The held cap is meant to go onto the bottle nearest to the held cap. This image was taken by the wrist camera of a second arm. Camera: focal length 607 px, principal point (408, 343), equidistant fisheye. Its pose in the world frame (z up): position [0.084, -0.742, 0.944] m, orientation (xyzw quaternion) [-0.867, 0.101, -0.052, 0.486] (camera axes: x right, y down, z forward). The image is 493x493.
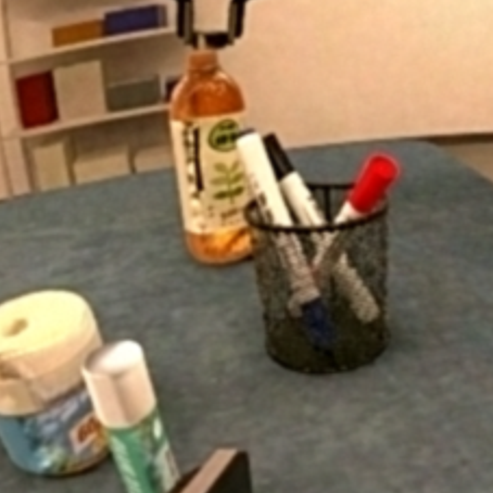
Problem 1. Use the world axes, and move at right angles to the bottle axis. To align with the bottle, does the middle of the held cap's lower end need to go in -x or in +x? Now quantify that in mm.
-x, 4.8 mm
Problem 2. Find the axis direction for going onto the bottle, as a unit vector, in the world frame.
[0.00, 0.00, -1.00]
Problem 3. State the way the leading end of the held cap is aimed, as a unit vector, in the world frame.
[-0.11, 0.11, -0.99]
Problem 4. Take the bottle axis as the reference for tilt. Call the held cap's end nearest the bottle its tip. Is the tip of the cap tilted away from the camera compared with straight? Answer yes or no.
yes
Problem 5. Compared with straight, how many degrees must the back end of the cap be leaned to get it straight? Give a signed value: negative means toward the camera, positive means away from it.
+7°
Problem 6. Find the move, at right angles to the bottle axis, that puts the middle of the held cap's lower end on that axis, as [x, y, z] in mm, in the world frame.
[-4.8, -12.8, 0.0]
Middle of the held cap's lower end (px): (209, 48)
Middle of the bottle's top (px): (202, 52)
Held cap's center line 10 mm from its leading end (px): (209, 36)
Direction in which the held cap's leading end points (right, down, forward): [-0.12, 0.80, 0.58]
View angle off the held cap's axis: 81°
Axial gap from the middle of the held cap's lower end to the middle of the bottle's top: 2.4 mm
